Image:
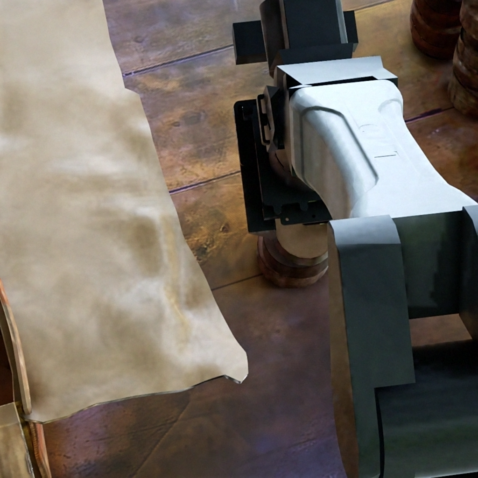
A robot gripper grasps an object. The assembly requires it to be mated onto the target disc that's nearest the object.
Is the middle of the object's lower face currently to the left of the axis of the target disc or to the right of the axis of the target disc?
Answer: right

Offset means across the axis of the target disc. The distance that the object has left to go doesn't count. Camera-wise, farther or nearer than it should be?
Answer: Nearer

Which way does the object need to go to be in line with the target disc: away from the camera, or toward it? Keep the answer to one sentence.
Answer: It needs to go away from the camera.

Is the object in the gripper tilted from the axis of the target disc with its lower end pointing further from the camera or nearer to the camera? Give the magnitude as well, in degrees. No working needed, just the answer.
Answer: 10 deg further

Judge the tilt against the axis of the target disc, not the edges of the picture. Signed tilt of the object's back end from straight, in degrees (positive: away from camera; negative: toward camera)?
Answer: -10°
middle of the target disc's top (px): (298, 233)
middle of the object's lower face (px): (304, 234)
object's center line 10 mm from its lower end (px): (304, 230)
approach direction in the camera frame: [-0.02, 0.53, 0.85]
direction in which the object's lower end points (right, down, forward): [0.00, 0.37, 0.93]
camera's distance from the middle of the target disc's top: 103.8 cm
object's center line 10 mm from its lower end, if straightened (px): (305, 228)
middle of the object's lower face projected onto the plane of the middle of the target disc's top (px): (303, 239)
